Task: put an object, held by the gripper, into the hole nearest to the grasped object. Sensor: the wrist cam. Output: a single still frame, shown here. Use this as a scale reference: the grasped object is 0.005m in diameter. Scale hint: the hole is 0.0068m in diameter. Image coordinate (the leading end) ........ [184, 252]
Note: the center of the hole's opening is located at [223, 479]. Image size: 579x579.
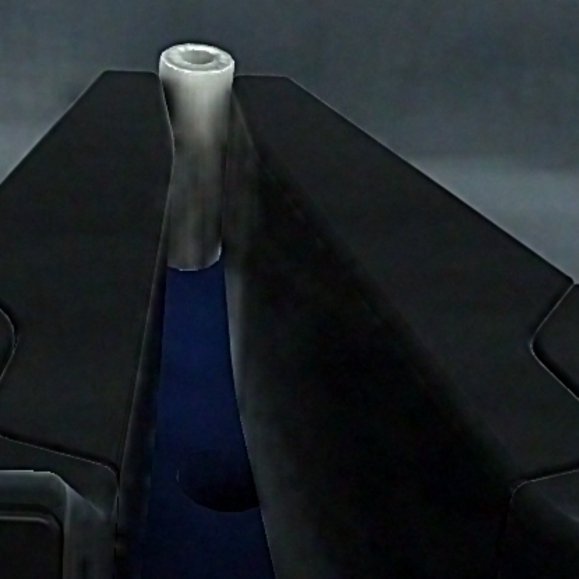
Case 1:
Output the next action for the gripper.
Move the object 4 mm to the right and 2 mm nearer to the camera. Then guide it straight in.

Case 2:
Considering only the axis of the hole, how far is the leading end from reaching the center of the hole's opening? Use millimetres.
17 mm

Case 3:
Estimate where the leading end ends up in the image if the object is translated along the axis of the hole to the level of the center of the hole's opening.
[173, 451]
